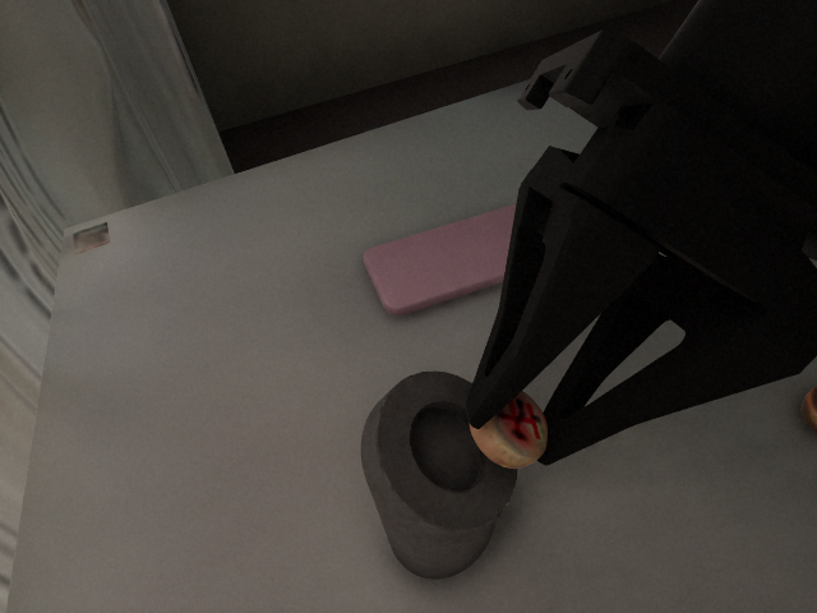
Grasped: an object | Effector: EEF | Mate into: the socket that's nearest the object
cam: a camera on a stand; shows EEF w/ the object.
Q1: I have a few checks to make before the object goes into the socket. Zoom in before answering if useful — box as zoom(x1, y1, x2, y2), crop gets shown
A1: zoom(340, 260, 600, 520)
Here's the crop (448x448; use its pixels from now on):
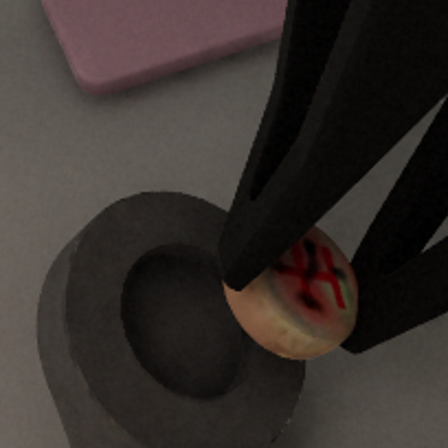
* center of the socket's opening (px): (191, 317)
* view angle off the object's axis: 46°
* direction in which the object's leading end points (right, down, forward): [-0.46, 0.59, 0.66]
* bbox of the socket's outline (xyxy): [120, 243, 258, 399]
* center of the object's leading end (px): (276, 296)
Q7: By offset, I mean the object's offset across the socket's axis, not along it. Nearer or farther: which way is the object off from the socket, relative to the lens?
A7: Farther
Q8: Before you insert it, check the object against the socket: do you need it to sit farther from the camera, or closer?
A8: Closer
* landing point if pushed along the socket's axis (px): (244, 314)
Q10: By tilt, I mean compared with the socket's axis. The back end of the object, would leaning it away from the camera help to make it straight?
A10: No
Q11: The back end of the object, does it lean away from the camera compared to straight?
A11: Yes
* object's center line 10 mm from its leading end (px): (306, 273)
